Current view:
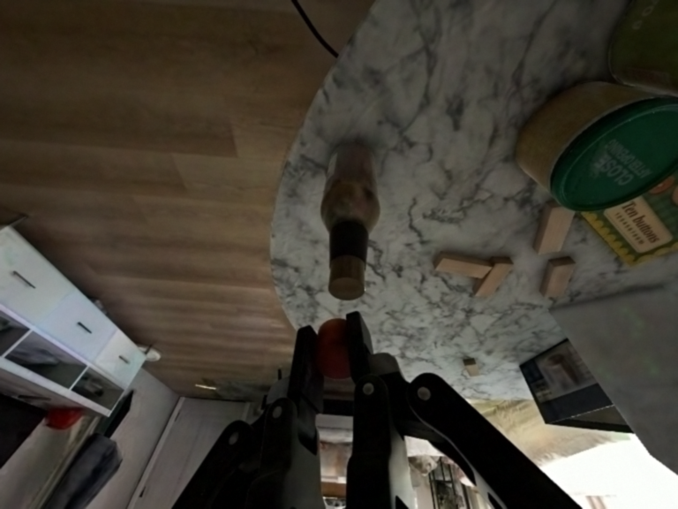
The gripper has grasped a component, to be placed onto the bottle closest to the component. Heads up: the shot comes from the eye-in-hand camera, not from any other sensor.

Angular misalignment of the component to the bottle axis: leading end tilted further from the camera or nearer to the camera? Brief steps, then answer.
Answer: Leading end at (338, 336)
10 mm back along its center line: (337, 348)
If it were straight, that would be at (337, 353)
The difference has a component of 3.1 px nearer to the camera
At about 0.82 px/mm, that's 3.1 / 0.82 = 3.8 mm
Its tail end leans asin(3.8 / 10) = 22° that way, so its leading end points further from the camera
=> Further
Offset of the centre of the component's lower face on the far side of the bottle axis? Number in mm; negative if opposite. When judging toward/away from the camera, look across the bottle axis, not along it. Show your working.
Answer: Leading end at (338, 336), bottle at (346, 289)
Gap along the axis ≈ 17.8 mm
Pushed straight on, it lands at (340, 309)
Its miss has a component of 20.4 px further from the camera
Scale that way ≈ 0.99 px/mm
Offset = 20.4 / 0.99 = 20.6 mm
=> 20.6
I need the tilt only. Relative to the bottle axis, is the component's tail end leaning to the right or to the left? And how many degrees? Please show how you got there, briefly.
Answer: Leading end at (338, 336)
10 mm back along its center line: (337, 348)
If it were straight, that would be at (337, 353)
The difference has a component of 0.3 px to the left
At about 1.84 px/mm, that's 0.3 / 1.84 = 0.2 mm
Its tail end leans asin(0.2 / 10) = 1° that way, so its leading end points to the right
=> 1° left
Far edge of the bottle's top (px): (345, 300)
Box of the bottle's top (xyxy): [328, 277, 365, 300]
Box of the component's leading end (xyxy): [317, 318, 360, 353]
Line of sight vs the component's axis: 40°
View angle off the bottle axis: 52°
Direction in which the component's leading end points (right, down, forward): [0.06, -0.36, 0.93]
